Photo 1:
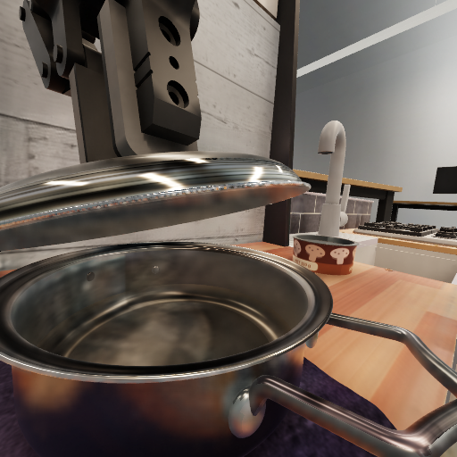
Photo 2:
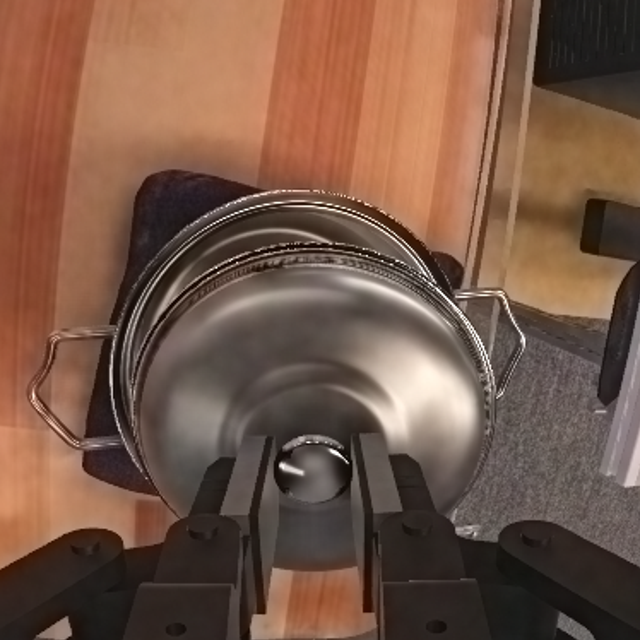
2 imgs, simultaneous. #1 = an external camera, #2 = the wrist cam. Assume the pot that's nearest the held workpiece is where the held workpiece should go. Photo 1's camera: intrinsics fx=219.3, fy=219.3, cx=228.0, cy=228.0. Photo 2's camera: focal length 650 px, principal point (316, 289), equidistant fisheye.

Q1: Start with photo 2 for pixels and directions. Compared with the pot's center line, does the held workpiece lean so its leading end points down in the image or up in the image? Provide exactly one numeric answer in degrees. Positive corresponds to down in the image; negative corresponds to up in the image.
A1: -5
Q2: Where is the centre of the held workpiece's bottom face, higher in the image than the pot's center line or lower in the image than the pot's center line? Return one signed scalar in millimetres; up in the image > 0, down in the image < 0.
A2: -7.1
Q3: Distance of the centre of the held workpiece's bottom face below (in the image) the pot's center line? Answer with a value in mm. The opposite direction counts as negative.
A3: 7.1
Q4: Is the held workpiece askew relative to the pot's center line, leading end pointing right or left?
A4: right
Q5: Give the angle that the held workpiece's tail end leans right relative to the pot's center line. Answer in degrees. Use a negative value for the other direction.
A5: -15
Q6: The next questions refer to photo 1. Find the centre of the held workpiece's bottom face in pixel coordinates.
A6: (163, 222)
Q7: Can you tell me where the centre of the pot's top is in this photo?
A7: (180, 272)
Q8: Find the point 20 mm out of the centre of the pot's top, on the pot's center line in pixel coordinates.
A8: (182, 217)
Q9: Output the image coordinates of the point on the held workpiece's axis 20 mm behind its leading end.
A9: (151, 161)
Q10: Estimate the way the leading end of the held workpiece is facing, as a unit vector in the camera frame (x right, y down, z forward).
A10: [0.19, 0.98, 0.02]
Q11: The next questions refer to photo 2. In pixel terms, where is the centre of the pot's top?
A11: (296, 375)
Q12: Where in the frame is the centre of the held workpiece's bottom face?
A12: (312, 425)
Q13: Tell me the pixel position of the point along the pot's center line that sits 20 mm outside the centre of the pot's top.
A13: (316, 400)
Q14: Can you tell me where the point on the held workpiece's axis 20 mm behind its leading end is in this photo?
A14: (312, 468)
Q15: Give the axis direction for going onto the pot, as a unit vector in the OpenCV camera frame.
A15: [-0.27, -0.17, 0.95]
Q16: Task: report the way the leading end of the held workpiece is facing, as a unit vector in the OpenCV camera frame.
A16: [-0.01, -0.26, 0.96]
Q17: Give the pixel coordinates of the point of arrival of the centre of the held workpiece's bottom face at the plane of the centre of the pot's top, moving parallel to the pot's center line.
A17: (294, 400)
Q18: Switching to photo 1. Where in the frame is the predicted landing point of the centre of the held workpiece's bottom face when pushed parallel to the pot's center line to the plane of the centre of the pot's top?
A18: (162, 276)
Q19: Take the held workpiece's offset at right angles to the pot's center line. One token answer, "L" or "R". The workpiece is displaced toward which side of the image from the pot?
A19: L
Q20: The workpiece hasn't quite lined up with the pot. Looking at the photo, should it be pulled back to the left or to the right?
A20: It should be pulled back to the right.
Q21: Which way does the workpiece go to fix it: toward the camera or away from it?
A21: Away from the camera, 3.7 mm.
